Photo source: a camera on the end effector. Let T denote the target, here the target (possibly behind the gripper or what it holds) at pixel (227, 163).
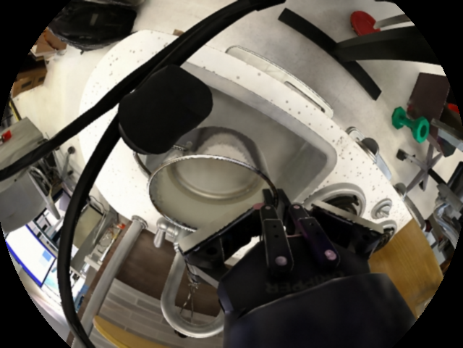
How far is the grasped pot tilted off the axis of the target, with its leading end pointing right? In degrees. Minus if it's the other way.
-9
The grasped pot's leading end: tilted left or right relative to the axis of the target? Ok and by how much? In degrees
Left, 9°
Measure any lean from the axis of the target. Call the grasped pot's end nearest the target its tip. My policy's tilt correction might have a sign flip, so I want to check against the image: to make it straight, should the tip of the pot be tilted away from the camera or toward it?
The tip should be tilted away from the camera.
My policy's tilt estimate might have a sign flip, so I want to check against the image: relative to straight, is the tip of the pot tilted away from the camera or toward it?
The tip is tilted toward the camera.
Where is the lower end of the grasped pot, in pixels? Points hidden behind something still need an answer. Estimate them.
(216, 166)
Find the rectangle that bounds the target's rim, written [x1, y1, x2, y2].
[144, 69, 331, 227]
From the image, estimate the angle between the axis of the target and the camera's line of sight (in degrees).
31°
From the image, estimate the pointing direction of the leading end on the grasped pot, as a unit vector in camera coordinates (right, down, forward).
[0.03, -0.69, 0.72]
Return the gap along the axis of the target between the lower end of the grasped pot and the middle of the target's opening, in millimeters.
12.4 mm
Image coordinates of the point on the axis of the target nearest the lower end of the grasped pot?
(225, 168)
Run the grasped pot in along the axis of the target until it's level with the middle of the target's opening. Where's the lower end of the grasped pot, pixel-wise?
(218, 161)
